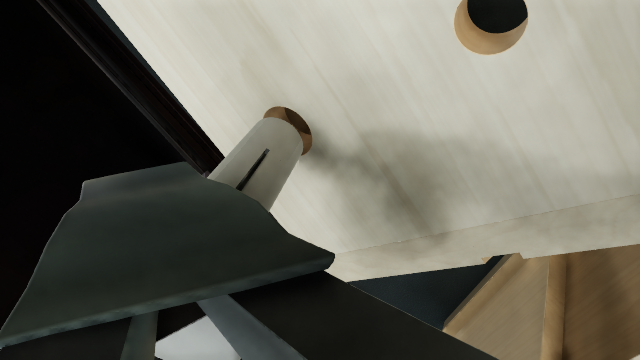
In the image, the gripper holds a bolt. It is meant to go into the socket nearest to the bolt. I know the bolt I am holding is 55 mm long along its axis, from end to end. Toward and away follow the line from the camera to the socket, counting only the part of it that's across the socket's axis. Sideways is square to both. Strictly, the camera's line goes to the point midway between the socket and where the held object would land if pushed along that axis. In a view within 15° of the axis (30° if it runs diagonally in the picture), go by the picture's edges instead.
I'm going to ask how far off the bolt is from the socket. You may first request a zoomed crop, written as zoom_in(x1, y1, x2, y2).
zoom_in(200, 50, 370, 220)
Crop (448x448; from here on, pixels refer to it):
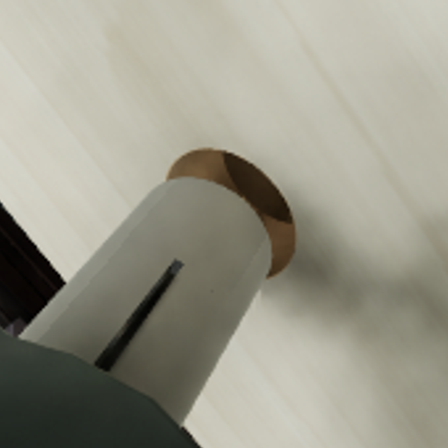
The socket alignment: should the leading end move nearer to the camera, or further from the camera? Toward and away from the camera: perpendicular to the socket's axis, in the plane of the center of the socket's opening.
Further
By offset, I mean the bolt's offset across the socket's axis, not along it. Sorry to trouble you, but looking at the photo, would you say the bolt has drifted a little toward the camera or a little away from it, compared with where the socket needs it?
toward
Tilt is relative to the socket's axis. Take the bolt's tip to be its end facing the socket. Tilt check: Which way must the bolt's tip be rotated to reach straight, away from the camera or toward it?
The tip must be rotated 6° toward the camera.
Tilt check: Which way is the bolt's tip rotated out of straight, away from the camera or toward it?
The tip is rotated 6° away from the camera.
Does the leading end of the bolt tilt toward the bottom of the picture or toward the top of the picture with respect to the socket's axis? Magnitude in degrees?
Up, 6 degrees
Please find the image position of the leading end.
(206, 238)
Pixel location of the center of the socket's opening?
(228, 217)
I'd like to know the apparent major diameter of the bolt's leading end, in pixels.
145 px
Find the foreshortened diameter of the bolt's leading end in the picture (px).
107 px
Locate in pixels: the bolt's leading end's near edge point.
(245, 198)
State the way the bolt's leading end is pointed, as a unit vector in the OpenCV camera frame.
[0.32, -0.61, 0.72]
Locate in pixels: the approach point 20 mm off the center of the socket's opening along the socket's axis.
(120, 325)
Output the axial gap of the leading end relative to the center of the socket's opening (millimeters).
6.3 mm
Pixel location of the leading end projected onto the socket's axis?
(197, 248)
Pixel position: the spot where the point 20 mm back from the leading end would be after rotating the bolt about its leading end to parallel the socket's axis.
(88, 355)
